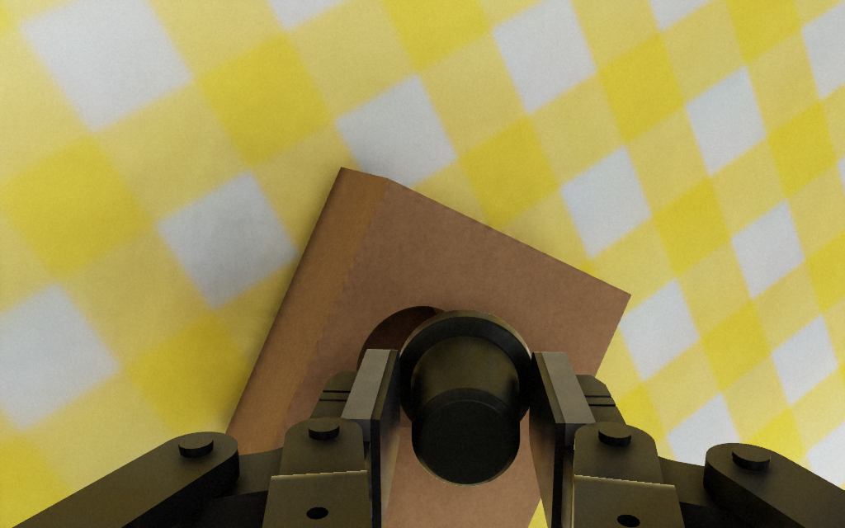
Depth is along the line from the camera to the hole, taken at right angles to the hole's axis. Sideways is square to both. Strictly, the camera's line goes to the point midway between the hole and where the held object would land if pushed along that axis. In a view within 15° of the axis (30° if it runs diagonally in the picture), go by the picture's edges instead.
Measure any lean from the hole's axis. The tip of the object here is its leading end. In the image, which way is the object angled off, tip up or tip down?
Tip up
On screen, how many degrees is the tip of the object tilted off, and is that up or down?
19°, up
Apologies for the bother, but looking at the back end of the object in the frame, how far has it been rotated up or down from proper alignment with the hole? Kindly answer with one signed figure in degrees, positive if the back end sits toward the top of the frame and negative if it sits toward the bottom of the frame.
-19°
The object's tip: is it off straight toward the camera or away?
Away, by 19°.
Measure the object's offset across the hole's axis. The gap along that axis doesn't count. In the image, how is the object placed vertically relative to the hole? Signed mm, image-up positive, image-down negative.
+6.3 mm
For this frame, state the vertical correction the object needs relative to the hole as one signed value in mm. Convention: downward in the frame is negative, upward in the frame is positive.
-6.3 mm
